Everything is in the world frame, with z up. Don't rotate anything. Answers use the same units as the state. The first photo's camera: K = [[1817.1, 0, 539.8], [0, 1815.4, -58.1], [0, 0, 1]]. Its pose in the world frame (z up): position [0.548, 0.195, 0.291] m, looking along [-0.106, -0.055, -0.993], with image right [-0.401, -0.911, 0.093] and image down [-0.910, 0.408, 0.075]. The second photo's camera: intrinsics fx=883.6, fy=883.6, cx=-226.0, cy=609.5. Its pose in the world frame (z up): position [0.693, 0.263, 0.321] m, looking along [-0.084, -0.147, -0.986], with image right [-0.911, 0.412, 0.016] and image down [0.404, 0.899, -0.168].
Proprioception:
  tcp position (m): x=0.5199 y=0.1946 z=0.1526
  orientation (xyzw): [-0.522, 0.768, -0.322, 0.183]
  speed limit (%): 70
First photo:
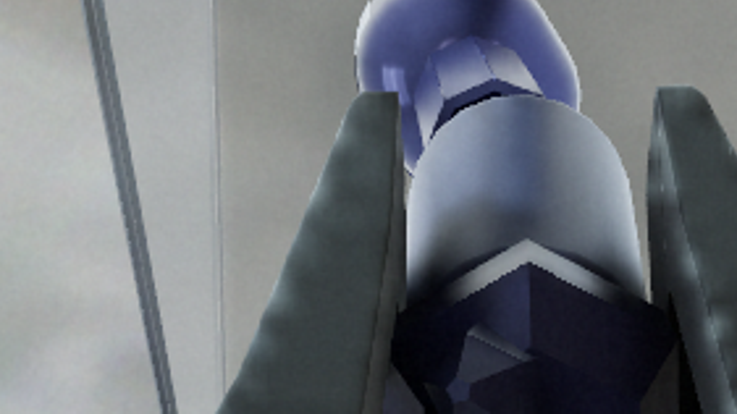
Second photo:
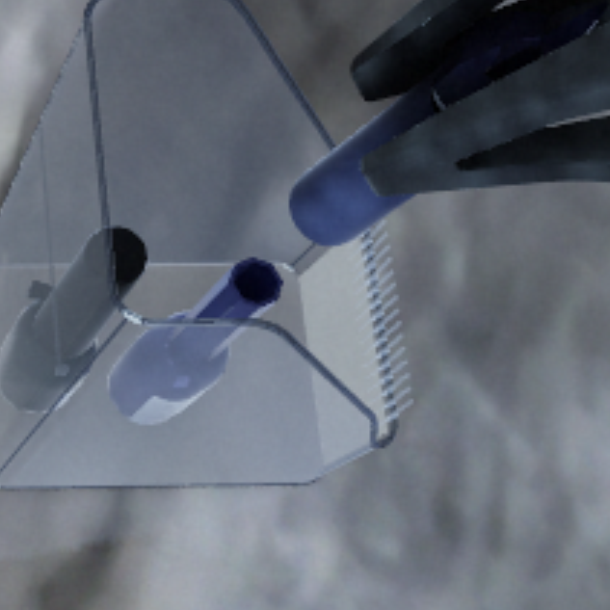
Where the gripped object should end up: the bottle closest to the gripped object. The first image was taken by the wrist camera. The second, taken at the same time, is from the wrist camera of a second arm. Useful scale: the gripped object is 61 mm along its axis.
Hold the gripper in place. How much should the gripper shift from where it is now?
x=0.0000 y=0.0000 z=0.0000

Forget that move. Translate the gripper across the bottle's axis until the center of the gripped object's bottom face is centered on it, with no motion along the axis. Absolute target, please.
x=0.5182 y=0.1951 z=0.1526

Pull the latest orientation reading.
[-0.522, 0.768, -0.322, 0.183]
